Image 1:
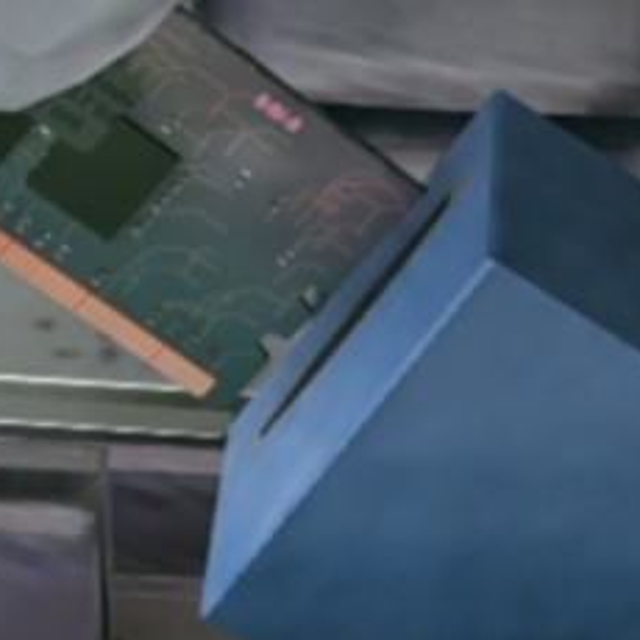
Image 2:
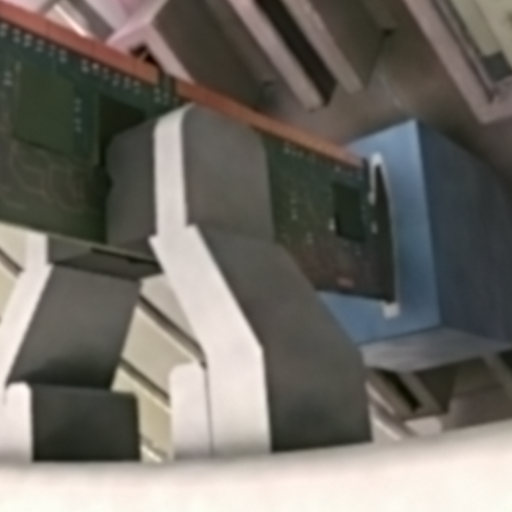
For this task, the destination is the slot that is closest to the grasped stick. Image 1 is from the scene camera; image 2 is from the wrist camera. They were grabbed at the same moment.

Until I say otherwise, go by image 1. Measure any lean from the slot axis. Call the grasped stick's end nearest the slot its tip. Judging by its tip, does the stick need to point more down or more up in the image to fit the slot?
up
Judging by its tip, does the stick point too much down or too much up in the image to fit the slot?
down
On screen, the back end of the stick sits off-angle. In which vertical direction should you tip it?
Down
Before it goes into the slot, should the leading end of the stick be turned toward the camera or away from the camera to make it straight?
toward
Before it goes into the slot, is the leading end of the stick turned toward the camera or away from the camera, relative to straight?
away
